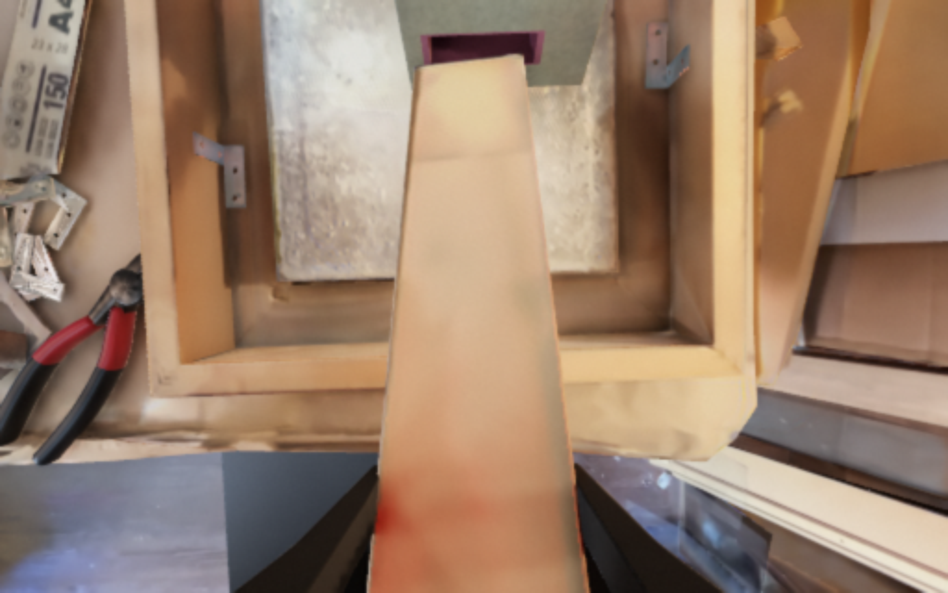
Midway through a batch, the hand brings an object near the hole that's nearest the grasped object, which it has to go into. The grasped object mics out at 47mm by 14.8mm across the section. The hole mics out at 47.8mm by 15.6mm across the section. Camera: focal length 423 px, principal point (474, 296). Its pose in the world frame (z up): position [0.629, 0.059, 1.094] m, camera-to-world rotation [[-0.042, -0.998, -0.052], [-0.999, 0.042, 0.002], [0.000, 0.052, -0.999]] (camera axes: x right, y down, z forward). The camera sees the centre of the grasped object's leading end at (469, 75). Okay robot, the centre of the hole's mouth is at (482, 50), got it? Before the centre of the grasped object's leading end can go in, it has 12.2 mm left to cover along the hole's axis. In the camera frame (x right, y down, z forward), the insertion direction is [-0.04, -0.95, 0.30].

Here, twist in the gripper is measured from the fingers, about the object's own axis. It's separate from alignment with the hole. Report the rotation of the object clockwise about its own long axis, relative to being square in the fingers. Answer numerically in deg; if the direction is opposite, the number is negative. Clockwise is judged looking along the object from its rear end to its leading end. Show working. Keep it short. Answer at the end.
Across its leading end, its midline runs from (417, 81) to (522, 69)
Square in the fingers, that would run from (416, 76) to (522, 73)
So it's rolled about 5° counterclockwise
Answer: -5

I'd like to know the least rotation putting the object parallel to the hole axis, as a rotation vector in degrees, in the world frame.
[0, -15, 0]

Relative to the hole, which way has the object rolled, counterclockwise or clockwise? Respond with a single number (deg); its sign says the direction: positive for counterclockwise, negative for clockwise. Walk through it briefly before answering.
Across its leading end, its midline runs from (417, 81) to (522, 69)
Matched to the hole, that would run from (416, 76) to (522, 73)
So it's rolled about 5° counterclockwise
Answer: 5

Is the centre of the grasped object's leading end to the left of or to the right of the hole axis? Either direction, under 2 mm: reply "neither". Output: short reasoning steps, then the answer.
Leading end at (469, 75), hole at (482, 50)
Gap along the axis ≈ 12.2 mm
Pushed straight in, it lands at (468, 53)
Its miss has a component of 14.0 px left
Scale that way ≈ 2.22 px/mm
Offset = 14.0 / 2.22 = 6.3 mm
Answer: Left

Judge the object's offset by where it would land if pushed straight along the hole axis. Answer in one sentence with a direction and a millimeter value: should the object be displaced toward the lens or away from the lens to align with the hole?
It should be displaced 1.5 mm toward the lens.

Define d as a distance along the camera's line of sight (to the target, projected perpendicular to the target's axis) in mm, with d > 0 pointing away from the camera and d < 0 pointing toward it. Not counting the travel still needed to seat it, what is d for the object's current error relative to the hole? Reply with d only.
1.5

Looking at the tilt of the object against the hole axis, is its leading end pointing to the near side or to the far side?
Far side

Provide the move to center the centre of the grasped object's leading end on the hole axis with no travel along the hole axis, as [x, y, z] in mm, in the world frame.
[0.6, -6.2, 1.6]

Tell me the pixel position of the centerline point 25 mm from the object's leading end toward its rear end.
(471, 109)

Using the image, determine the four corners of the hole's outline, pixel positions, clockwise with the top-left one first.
(427, 36), (538, 32), (533, 62), (431, 66)

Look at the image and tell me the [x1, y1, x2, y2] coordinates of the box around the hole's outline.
[427, 32, 538, 66]

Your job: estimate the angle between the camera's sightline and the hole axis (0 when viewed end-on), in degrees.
42

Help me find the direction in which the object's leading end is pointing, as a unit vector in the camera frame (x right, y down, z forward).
[-0.03, -0.84, 0.54]

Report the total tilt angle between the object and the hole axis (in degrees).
15
